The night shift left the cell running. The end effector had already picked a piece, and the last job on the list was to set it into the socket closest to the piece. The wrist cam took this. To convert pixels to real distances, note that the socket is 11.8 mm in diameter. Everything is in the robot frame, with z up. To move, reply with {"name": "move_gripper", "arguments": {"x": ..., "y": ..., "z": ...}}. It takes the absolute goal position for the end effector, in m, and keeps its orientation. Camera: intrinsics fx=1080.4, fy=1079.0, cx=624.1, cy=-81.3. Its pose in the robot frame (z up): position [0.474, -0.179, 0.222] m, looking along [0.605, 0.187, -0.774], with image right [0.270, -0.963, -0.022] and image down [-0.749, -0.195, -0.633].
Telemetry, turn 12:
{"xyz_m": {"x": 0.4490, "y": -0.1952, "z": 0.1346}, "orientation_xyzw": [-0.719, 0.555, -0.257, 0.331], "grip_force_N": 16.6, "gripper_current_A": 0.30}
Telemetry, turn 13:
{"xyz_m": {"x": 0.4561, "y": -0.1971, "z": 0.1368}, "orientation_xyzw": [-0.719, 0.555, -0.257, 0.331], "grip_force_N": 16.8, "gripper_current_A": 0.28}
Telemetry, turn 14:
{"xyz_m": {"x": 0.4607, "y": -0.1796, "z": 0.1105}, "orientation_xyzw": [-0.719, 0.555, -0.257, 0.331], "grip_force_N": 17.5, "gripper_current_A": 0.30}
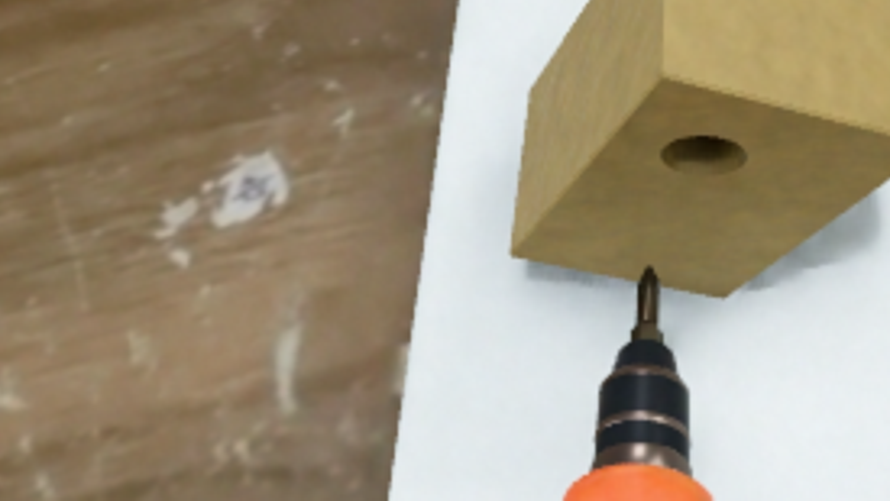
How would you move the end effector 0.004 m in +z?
{"name": "move_gripper", "arguments": {"x": 0.4607, "y": -0.1796, "z": 0.1145}}
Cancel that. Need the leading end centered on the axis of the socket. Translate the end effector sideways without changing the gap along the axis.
{"name": "move_gripper", "arguments": {"x": 0.4622, "y": -0.1864, "z": 0.1172}}
